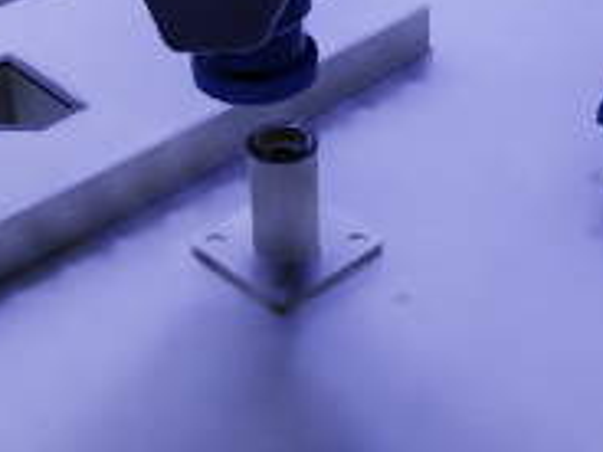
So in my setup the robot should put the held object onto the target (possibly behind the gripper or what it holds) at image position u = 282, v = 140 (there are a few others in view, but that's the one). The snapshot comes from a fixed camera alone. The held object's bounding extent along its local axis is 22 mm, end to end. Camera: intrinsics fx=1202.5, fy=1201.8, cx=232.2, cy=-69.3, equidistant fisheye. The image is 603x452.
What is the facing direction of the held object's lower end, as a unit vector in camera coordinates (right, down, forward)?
[0.07, 0.91, 0.42]

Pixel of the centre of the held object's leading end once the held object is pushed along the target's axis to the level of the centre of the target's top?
(258, 126)

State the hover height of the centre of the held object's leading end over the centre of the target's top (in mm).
7.2 mm

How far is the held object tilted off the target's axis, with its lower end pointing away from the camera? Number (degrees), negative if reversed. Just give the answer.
1

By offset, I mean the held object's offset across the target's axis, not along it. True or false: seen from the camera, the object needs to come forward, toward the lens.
True

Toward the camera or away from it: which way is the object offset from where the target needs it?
Away

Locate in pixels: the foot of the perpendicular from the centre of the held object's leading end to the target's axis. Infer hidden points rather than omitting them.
(279, 87)

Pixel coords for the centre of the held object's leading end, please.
(255, 74)

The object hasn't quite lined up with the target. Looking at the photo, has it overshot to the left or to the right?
It has overshot to the left.

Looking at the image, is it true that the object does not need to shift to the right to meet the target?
No
